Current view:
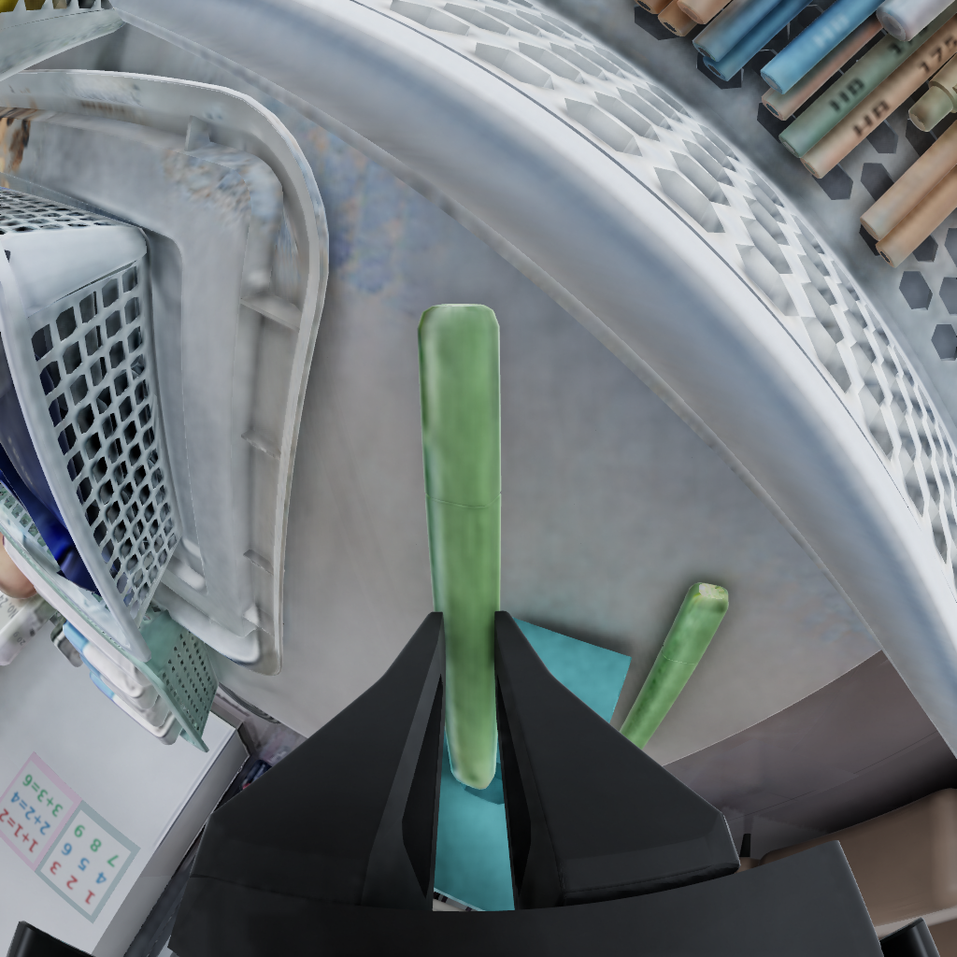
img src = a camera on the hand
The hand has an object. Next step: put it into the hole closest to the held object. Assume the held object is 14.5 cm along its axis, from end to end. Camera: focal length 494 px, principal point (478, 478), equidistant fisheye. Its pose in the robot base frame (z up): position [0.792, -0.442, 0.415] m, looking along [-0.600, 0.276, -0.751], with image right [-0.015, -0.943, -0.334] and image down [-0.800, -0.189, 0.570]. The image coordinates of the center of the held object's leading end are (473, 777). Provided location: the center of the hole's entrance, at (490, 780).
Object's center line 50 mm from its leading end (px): (469, 684)
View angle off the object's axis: 31°
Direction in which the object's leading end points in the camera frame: [0.01, 0.91, 0.41]
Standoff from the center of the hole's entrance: 3.3 mm
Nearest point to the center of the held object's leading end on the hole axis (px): (490, 777)
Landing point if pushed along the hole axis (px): (473, 780)
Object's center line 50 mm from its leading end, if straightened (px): (469, 717)
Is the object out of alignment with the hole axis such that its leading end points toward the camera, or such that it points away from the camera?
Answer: Toward
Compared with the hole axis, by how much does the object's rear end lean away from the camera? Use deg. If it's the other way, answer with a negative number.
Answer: 12
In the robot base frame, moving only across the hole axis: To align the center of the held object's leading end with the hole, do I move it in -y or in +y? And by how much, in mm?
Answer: -y, 5.2 mm
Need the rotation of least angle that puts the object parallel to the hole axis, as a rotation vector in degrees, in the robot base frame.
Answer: [0, -12, -4]
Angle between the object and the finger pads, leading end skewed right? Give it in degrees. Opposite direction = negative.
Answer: 0
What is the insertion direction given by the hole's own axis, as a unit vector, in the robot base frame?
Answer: [-1.00, 0.00, 0.00]
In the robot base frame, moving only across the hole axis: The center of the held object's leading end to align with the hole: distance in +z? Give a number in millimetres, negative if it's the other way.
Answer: -1.8
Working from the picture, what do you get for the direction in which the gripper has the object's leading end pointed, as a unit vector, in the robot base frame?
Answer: [-0.98, -0.07, 0.20]
